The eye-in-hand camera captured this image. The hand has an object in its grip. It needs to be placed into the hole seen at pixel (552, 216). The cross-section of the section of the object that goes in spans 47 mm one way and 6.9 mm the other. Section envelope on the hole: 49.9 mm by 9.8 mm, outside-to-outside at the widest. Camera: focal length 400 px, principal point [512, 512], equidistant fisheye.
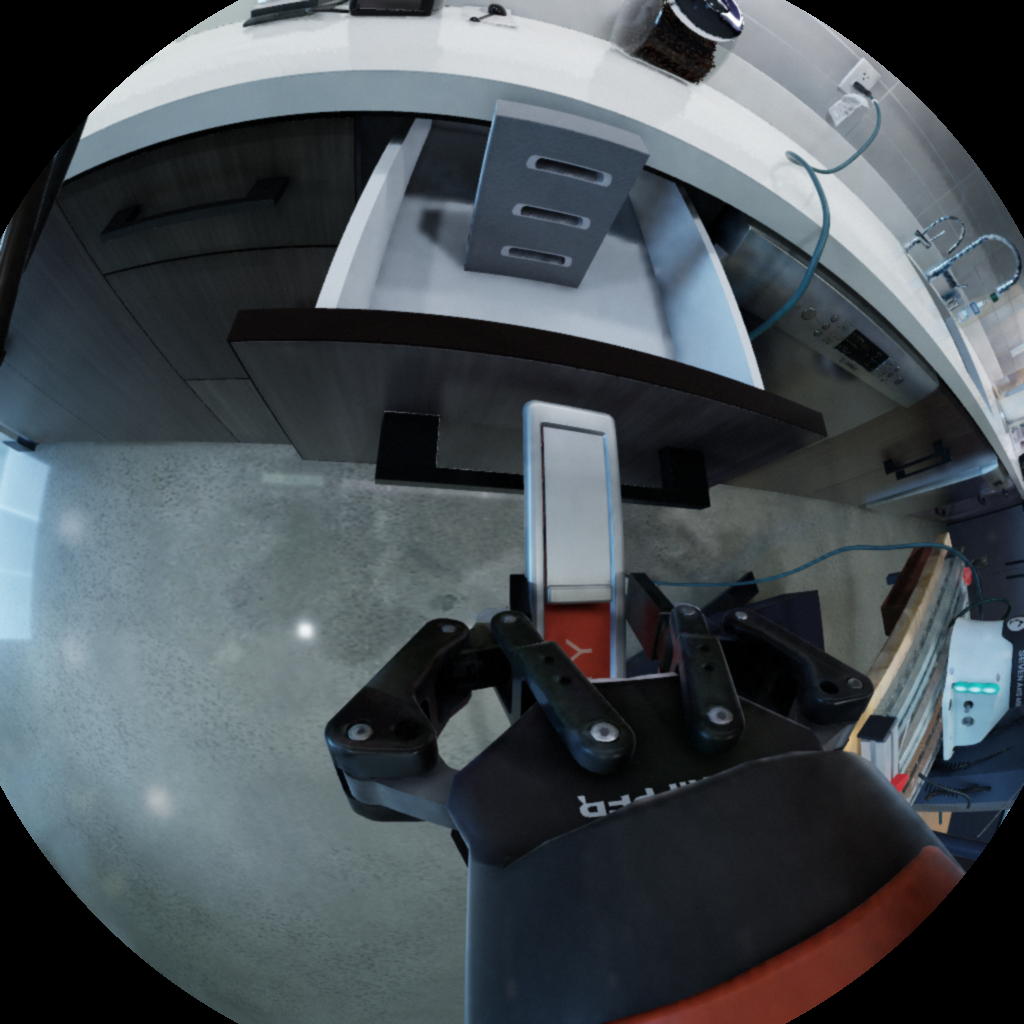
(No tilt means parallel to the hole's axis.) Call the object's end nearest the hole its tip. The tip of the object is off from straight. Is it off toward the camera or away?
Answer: toward

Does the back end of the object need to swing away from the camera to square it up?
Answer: No

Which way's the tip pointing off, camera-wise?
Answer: Toward the camera.

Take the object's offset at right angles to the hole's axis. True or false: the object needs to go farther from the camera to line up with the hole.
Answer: True

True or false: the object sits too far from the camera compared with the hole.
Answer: False

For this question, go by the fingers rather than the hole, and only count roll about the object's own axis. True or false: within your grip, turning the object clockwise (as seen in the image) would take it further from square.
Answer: True

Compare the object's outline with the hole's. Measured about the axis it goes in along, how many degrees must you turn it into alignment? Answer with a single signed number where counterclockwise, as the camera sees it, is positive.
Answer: +7 degrees

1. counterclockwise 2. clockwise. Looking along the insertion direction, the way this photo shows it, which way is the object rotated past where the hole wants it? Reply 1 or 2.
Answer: 2

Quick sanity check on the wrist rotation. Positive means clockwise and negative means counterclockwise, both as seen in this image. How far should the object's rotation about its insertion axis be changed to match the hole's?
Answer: -7°
